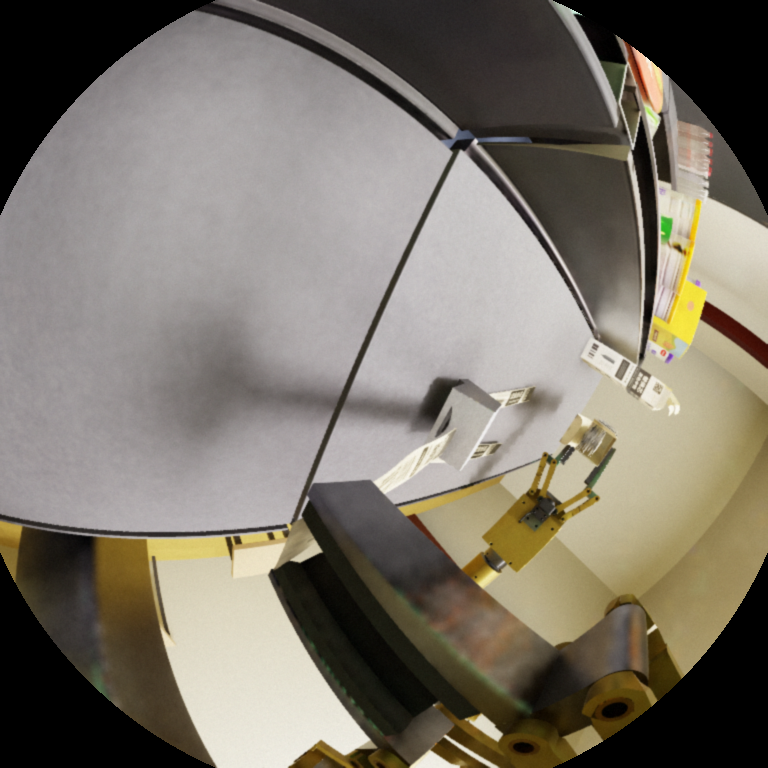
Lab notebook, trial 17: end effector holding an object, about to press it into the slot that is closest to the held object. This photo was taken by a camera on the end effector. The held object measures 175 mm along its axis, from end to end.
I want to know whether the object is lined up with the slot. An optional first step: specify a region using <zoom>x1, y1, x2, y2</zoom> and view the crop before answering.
<zoom>390, 360, 520, 490</zoom>
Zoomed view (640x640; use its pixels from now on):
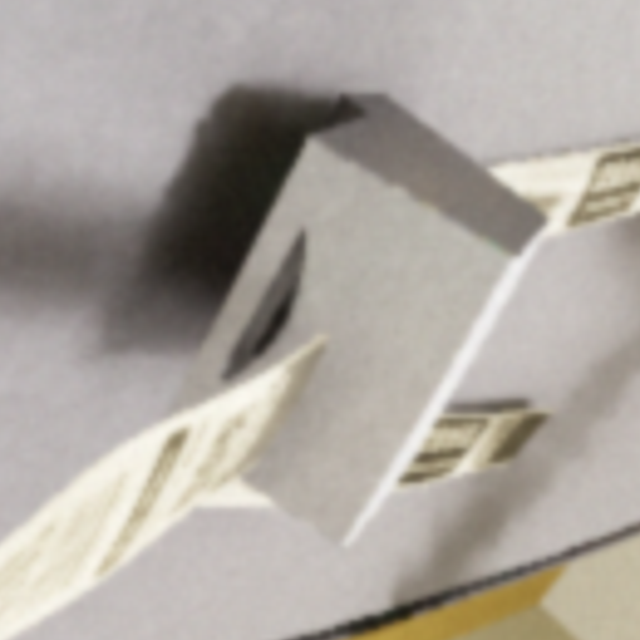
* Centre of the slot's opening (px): (272, 312)
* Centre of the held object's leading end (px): (295, 400)
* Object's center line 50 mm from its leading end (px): (195, 474)
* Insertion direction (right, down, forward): [0.52, -0.09, 0.85]
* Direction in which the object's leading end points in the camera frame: [0.47, -0.01, 0.88]
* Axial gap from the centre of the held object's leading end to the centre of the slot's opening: 7.9 mm
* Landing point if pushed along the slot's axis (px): (310, 387)

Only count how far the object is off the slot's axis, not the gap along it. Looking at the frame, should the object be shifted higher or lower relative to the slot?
Higher

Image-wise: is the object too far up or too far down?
Too far down

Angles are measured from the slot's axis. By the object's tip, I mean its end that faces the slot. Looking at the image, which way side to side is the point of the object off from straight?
Left

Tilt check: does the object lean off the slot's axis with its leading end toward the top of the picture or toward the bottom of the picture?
Down

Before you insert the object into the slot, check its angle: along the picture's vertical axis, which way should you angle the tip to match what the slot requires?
Up
